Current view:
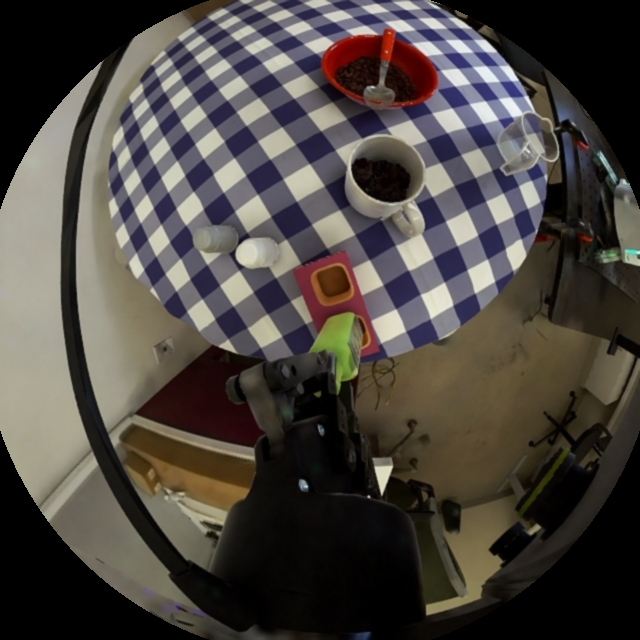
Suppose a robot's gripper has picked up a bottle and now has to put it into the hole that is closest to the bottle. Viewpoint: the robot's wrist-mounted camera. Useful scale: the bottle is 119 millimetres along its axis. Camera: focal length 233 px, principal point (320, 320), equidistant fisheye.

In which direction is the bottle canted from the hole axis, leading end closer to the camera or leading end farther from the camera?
Closer
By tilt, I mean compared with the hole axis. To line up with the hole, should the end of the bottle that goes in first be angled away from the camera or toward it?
away
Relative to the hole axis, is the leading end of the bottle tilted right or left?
Right
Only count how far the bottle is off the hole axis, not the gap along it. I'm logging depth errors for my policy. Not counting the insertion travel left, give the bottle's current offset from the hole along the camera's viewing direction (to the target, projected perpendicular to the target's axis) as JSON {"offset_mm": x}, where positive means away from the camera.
{"offset_mm": -12}
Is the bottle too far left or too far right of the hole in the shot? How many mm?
Left, 7 mm
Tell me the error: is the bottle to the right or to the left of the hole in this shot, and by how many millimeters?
To the left, 7 millimeters
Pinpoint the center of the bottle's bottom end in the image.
(344, 328)
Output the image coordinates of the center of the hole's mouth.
(350, 334)
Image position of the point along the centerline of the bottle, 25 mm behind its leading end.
(341, 338)
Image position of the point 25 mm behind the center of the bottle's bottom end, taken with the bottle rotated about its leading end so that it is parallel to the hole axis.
(344, 336)
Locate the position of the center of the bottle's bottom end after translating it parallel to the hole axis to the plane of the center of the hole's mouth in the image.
(344, 325)
